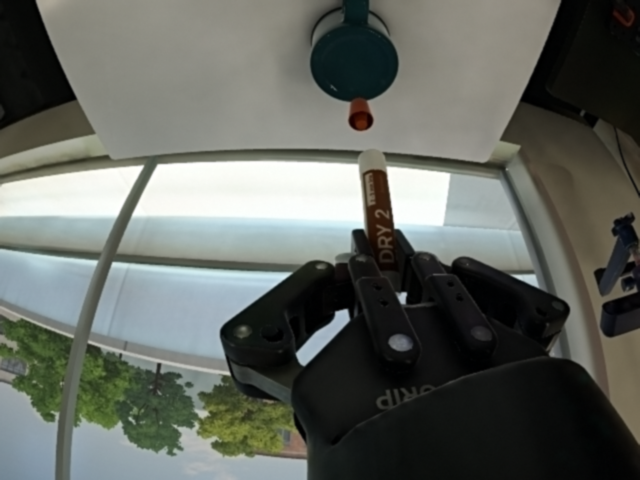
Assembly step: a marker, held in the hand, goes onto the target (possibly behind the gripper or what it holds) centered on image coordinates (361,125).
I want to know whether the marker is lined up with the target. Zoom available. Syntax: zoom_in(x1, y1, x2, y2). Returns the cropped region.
zoom_in(320, 90, 420, 190)
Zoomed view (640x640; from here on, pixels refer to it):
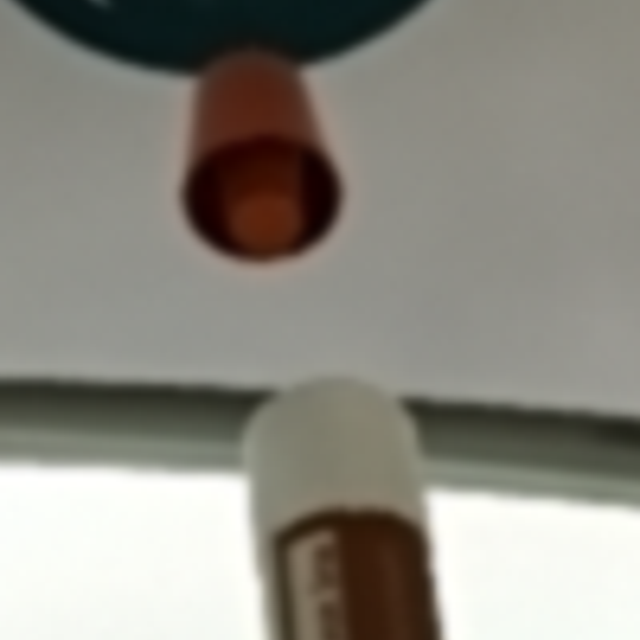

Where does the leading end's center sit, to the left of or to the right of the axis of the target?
right

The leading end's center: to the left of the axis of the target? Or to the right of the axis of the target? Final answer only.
right

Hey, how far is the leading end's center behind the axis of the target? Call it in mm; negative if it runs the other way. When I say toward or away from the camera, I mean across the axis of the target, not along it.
3.5

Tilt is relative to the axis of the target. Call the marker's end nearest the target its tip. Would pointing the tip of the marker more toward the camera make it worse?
Yes

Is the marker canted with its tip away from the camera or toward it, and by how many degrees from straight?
Tip toward the camera, 8°

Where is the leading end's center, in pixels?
(328, 432)

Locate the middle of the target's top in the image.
(265, 225)

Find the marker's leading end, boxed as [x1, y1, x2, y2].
[242, 374, 413, 487]

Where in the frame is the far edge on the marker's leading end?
(333, 486)

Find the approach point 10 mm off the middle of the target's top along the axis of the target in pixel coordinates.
(271, 276)

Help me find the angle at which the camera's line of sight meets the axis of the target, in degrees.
35 deg

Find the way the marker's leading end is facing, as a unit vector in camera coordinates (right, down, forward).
[0.00, -0.91, 0.42]

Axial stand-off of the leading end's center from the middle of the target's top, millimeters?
33.3 mm

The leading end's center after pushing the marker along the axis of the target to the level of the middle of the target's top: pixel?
(302, 245)

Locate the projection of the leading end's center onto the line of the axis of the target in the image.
(286, 411)

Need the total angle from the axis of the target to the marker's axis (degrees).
8 deg
